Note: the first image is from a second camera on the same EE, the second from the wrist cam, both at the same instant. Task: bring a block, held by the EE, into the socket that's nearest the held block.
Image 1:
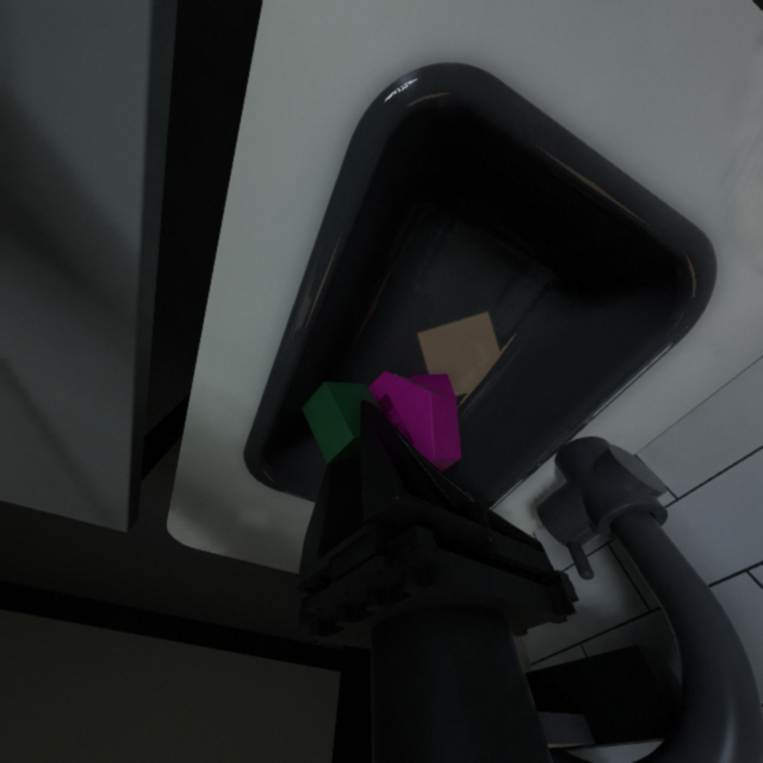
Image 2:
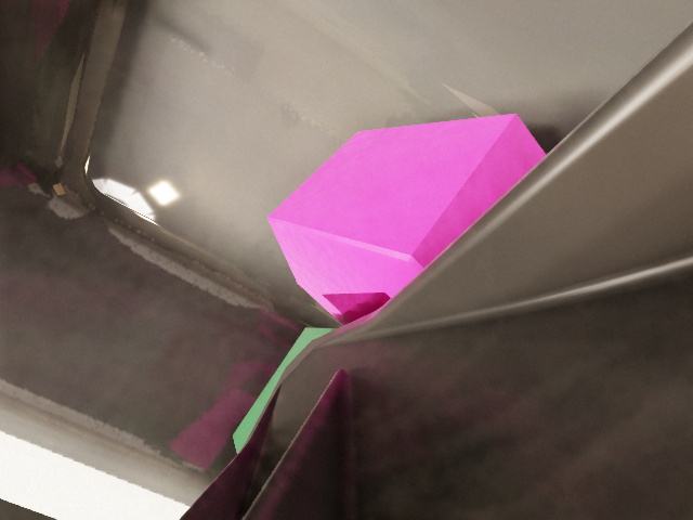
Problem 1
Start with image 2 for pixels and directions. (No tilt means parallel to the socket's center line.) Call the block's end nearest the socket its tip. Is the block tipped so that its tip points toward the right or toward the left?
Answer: Its tip points toward the left.

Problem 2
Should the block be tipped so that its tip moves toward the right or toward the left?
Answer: Its tip should move toward the right.

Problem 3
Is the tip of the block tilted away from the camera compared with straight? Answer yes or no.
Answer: yes

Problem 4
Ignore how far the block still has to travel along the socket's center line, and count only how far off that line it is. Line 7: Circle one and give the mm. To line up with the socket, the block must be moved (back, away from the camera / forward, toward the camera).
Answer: Forward, toward the camera, 11.8 mm

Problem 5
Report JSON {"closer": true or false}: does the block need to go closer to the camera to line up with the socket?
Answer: {"closer": true}

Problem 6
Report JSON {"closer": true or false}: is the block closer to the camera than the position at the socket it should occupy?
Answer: {"closer": false}
